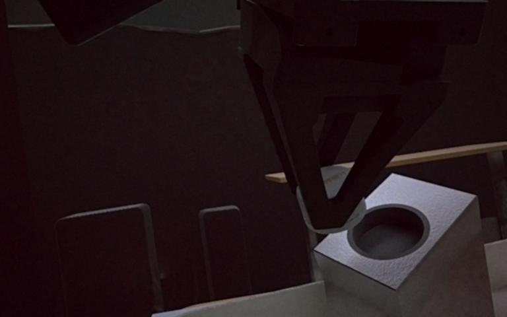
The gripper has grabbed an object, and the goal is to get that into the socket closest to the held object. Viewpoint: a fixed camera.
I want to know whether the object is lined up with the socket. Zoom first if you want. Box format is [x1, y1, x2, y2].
[210, 47, 480, 317]
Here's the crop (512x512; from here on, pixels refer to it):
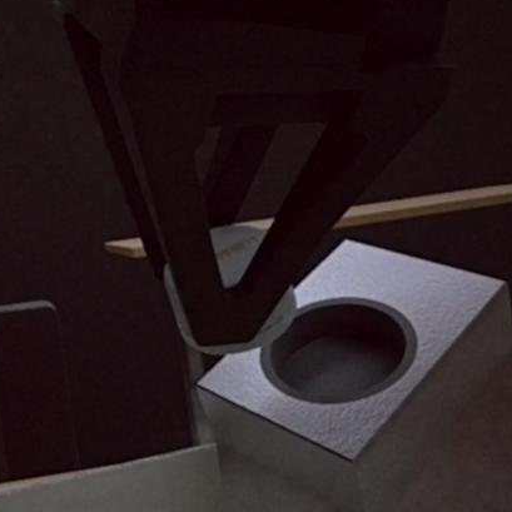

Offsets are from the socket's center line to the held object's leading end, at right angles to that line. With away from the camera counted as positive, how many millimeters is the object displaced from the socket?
-4 mm

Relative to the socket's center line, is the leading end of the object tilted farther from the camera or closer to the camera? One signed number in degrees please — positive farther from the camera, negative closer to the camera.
-1

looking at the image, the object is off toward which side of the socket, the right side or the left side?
the left side

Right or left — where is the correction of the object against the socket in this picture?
Right

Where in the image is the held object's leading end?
(237, 314)

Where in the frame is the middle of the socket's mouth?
(335, 347)

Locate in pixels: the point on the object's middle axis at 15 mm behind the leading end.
(223, 269)

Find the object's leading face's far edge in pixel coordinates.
(230, 281)

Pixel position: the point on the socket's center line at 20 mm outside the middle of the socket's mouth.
(321, 291)

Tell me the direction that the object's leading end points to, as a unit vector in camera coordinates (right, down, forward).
[0.34, 0.82, 0.46]

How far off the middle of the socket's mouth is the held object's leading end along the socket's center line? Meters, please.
0.022 m

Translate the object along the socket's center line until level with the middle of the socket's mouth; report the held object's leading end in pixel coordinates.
(257, 376)

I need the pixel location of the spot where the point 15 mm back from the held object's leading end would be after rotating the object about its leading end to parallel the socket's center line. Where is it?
(223, 270)
